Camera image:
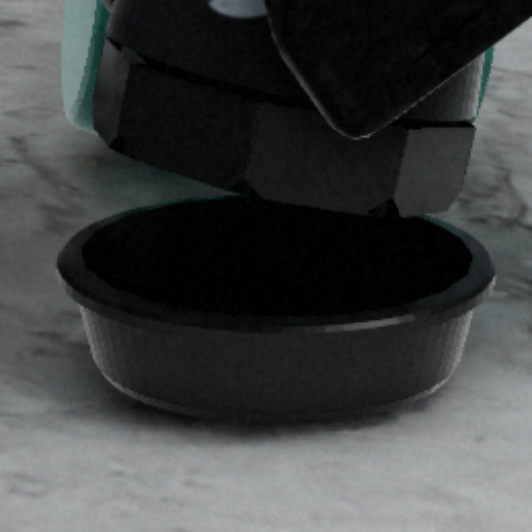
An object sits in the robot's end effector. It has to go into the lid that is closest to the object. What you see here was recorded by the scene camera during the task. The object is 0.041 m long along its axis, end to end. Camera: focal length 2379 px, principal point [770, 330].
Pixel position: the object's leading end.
[273, 166]
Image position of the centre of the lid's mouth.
[280, 253]
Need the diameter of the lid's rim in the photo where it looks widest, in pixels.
390
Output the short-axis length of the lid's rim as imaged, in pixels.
120
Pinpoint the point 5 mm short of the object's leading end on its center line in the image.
[285, 108]
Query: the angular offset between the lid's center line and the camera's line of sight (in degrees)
72
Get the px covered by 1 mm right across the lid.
12.0
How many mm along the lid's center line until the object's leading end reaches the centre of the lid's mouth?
7.6 mm
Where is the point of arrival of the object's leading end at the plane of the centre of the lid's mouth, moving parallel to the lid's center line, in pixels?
[272, 252]
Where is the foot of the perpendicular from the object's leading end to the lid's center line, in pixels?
[281, 166]
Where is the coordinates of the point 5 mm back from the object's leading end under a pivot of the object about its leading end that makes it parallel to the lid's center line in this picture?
[273, 108]
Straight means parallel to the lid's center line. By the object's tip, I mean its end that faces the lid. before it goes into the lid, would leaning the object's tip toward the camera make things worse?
yes
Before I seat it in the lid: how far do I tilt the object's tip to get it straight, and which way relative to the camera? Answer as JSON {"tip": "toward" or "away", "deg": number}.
{"tip": "away", "deg": 6}
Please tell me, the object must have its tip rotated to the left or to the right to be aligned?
To the right.
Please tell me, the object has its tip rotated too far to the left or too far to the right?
Too far to the left.
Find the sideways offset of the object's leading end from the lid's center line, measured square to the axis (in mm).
0.6
